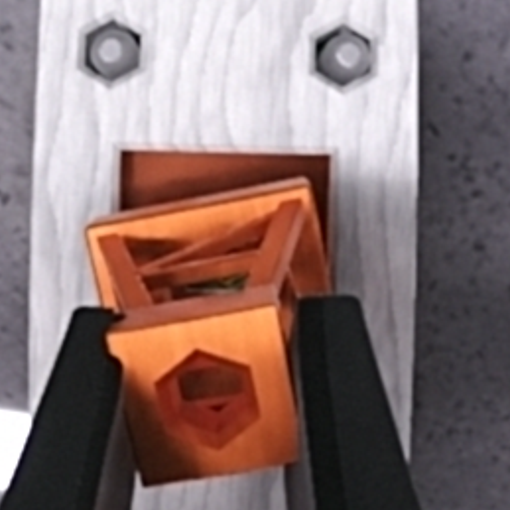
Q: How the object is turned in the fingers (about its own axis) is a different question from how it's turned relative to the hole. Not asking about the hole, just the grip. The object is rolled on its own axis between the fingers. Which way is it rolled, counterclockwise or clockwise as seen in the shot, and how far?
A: Counterclockwise, 12.0°
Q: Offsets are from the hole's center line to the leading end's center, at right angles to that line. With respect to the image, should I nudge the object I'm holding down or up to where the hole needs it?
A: up
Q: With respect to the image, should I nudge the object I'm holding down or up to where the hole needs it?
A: up
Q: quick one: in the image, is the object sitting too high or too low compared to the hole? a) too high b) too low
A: b
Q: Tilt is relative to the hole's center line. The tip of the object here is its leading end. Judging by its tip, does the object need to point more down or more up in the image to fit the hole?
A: down
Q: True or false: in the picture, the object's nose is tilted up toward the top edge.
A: True
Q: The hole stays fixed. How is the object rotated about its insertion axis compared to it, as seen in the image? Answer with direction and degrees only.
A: counterclockwise 12.5 degrees
